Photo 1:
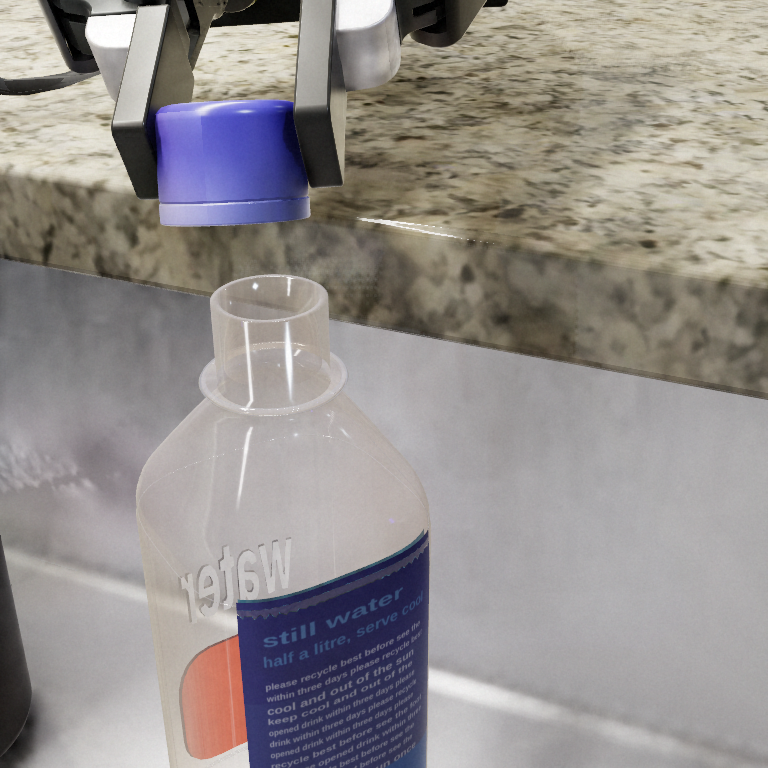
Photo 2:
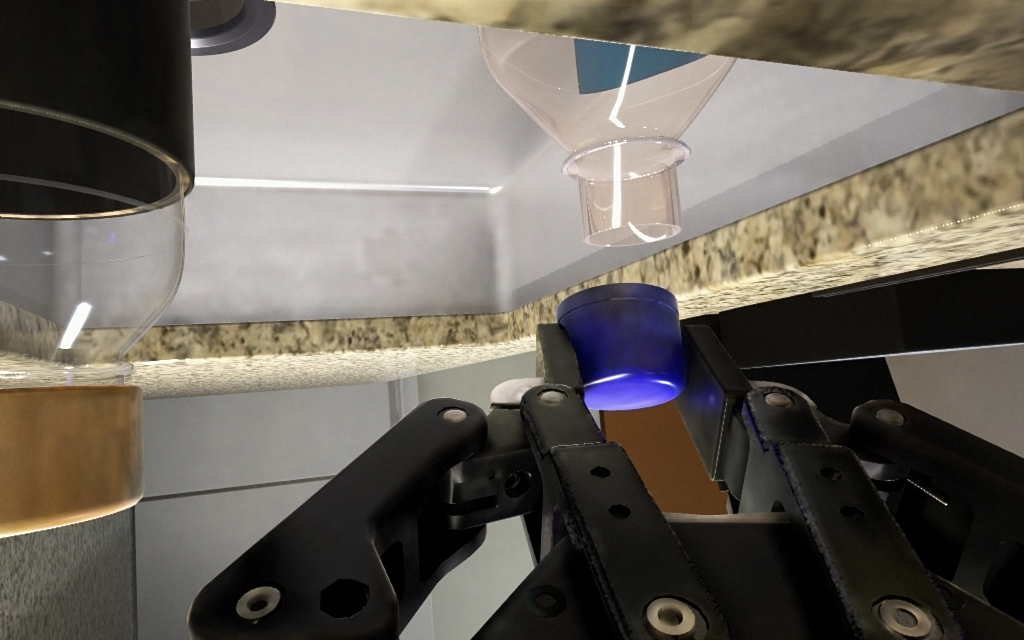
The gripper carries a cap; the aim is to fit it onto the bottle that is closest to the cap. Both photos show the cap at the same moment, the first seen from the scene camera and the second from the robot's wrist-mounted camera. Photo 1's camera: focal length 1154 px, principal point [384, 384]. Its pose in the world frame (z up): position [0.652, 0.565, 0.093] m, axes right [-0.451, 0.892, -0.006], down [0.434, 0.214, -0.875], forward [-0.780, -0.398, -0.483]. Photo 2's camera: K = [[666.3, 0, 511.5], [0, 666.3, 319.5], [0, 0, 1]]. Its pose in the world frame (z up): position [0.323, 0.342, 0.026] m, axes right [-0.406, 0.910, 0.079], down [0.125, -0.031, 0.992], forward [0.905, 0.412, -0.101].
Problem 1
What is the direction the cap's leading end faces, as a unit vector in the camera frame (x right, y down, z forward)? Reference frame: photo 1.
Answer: [0.04, 0.98, 0.20]

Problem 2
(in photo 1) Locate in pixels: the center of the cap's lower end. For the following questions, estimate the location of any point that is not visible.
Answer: [236, 220]

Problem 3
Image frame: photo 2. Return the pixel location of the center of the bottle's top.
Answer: [632, 235]

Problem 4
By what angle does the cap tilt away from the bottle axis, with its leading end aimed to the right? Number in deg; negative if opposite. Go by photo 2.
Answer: 0

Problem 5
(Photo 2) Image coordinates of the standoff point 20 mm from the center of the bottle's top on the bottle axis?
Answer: [640, 313]

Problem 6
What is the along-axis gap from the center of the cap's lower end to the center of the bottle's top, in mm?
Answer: 18.1

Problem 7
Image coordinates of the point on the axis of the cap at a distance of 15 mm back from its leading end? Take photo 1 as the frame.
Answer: [230, 146]

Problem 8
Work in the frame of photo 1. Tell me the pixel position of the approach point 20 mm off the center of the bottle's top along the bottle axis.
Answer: [264, 209]

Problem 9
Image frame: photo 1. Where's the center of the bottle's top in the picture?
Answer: [269, 297]

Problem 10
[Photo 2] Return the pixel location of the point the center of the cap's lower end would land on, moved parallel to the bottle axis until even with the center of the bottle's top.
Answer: [609, 238]

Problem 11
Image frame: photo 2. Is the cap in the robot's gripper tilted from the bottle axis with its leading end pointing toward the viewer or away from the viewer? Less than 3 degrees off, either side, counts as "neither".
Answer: away

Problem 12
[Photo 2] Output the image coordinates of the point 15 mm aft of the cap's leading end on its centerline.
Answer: [621, 364]

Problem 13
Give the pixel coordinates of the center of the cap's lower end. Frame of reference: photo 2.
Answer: [616, 308]

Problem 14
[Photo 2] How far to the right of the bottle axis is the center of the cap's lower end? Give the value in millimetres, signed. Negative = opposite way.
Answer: -5.9

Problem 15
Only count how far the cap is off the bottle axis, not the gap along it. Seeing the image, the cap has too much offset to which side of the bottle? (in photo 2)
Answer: The left

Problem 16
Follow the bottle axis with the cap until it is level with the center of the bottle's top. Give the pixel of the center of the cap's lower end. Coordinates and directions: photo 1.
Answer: [241, 300]
